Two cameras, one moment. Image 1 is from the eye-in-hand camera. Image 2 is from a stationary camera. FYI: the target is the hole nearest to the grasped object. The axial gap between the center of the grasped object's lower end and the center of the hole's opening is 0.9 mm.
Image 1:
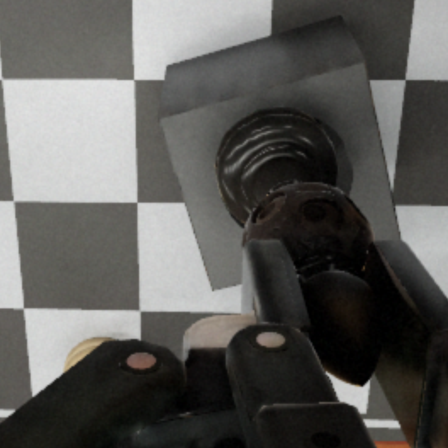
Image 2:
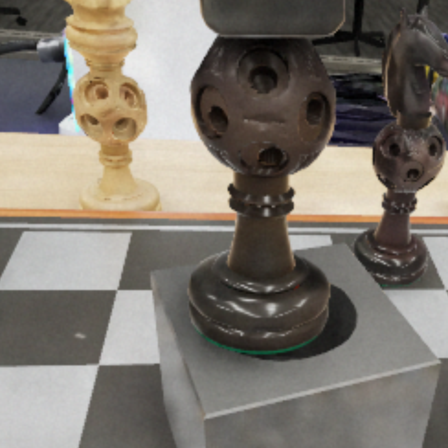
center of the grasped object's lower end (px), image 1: (271, 161)
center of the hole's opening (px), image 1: (285, 179)
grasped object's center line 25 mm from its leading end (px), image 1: (288, 205)
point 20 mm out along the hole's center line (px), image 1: (291, 212)
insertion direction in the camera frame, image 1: [0.07, -0.47, 0.88]
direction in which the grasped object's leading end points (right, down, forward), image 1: [-0.03, -0.49, 0.87]
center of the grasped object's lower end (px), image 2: (258, 318)
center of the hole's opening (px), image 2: (281, 311)
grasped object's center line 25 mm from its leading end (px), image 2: (263, 211)
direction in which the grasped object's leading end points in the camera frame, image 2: [-0.11, 0.85, 0.52]
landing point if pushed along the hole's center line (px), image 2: (258, 322)
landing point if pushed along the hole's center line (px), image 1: (271, 159)
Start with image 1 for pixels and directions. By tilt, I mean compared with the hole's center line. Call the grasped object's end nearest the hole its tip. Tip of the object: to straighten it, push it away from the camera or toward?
Away
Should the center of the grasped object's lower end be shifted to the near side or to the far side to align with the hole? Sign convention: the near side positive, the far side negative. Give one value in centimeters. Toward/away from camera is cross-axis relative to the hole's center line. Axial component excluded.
-0.59
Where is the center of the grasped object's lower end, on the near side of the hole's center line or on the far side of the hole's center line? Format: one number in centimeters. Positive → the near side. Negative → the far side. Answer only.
+0.59
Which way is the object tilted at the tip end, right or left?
Left
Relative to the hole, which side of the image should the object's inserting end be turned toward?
Right
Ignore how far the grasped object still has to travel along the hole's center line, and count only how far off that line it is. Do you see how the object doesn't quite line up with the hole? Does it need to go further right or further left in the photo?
It needs to go further right.
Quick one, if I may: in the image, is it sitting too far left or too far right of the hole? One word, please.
left
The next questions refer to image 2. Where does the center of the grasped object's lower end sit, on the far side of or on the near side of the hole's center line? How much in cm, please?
0.41 cm to the near side
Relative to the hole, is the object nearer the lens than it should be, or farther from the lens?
Nearer
